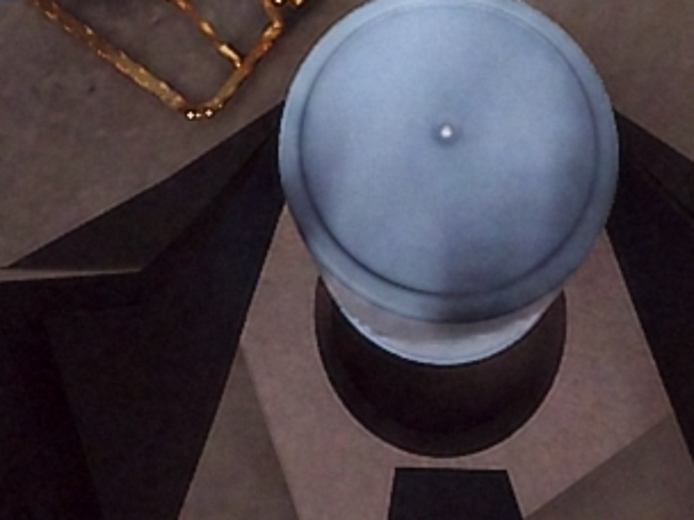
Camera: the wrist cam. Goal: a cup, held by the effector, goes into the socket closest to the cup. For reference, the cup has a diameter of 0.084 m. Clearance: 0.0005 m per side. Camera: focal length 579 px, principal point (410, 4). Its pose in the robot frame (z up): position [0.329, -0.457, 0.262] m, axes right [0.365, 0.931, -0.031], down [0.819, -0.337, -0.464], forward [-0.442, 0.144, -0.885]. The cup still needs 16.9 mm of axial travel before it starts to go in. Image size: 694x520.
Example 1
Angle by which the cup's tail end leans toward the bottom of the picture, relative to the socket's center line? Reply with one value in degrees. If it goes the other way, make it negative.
1
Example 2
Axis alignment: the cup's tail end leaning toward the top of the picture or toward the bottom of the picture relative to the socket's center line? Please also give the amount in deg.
Down, 1°
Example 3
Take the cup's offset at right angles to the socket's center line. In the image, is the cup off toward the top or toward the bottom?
Top
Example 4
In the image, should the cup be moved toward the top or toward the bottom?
Bottom
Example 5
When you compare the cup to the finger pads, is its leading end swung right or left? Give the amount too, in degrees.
0°
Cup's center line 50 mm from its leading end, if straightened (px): (443, 188)
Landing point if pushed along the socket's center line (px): (439, 222)
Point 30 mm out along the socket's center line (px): (440, 300)
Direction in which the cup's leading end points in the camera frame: [0.04, 0.45, 0.89]
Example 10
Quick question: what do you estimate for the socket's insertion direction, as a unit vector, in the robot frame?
[0.00, 0.00, -1.00]
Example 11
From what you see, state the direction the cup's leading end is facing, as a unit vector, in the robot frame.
[-0.01, 0.01, -1.00]
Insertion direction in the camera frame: [0.03, 0.46, 0.89]
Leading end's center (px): (440, 215)
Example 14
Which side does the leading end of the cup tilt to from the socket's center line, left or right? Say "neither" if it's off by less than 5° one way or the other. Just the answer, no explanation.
neither
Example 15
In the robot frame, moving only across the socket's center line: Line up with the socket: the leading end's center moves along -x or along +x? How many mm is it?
+x, 23.2 mm
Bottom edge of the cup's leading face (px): (443, 363)
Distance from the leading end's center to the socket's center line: 25.2 mm
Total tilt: 1°
